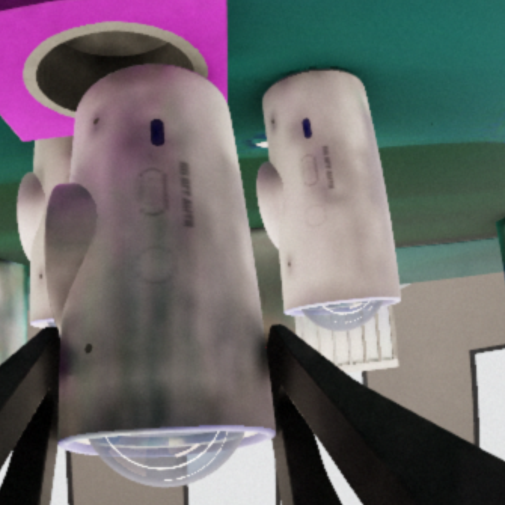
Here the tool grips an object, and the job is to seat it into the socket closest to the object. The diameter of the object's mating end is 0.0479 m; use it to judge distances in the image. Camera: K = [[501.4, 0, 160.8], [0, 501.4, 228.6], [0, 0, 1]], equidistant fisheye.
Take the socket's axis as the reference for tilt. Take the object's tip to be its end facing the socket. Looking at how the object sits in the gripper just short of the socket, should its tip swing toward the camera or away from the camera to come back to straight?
Its tip should swing 16° toward the camera.
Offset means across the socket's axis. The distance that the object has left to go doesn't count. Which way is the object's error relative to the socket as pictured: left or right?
Right
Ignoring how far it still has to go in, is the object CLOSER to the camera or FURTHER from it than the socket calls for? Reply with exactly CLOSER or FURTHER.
FURTHER
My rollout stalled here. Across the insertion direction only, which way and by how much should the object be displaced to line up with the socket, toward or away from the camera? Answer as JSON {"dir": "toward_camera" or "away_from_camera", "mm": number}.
{"dir": "toward_camera", "mm": 7.3}
